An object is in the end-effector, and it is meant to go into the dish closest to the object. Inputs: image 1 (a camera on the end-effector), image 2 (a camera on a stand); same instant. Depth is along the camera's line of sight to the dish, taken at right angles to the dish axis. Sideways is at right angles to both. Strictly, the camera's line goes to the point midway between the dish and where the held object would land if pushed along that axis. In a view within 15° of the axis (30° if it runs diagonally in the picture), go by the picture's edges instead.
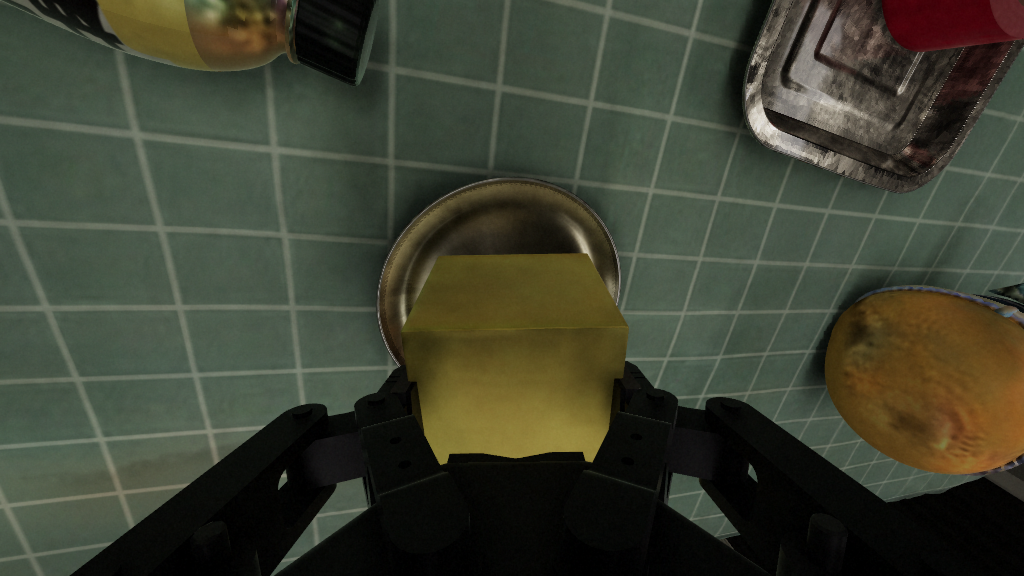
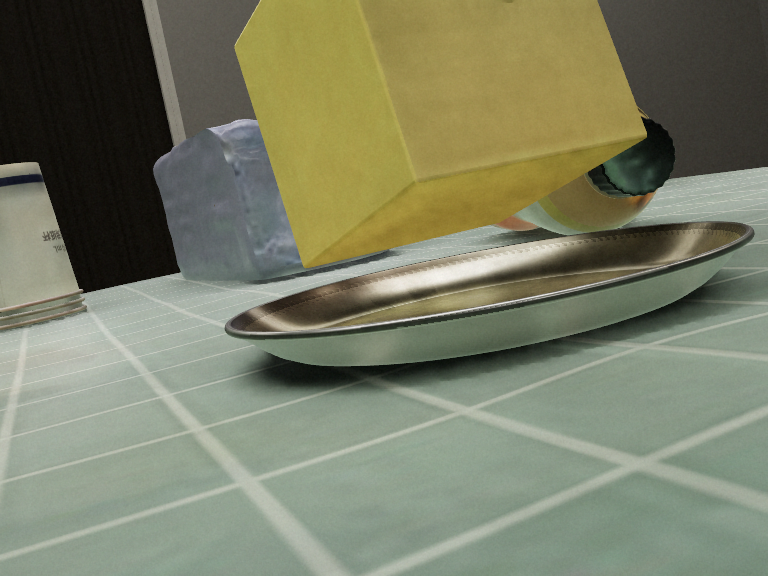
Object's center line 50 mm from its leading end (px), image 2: (408, 38)
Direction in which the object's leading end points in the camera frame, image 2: [0.31, 0.94, -0.12]
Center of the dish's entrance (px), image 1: (507, 305)
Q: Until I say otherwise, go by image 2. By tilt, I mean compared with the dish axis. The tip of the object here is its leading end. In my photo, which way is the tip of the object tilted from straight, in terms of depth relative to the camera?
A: Toward the camera
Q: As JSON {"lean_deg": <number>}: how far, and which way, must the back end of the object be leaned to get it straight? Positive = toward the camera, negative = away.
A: {"lean_deg": 12}
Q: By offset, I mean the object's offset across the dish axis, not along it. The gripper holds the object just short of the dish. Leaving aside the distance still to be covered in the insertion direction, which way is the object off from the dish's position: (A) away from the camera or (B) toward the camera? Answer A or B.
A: A
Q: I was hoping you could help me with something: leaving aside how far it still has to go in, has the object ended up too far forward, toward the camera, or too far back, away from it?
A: back
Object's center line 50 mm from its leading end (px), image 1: (514, 381)
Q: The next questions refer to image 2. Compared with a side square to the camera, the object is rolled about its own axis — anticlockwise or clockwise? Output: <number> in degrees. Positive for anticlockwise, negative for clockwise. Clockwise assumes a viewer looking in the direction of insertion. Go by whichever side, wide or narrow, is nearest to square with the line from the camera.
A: +35
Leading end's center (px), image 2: (466, 207)
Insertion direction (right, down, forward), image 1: [-0.26, -0.39, 0.88]
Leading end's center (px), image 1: (513, 319)
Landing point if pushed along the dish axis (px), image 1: (504, 304)
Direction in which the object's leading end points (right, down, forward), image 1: [-0.01, -0.41, 0.91]
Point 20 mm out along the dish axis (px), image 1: (516, 322)
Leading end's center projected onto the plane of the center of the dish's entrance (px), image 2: (478, 272)
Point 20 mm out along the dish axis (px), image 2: (465, 200)
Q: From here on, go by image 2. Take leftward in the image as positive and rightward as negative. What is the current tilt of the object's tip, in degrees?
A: -8°
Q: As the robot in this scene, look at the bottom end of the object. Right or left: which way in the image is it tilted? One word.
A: right
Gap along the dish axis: 18.0 mm
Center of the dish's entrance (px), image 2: (479, 273)
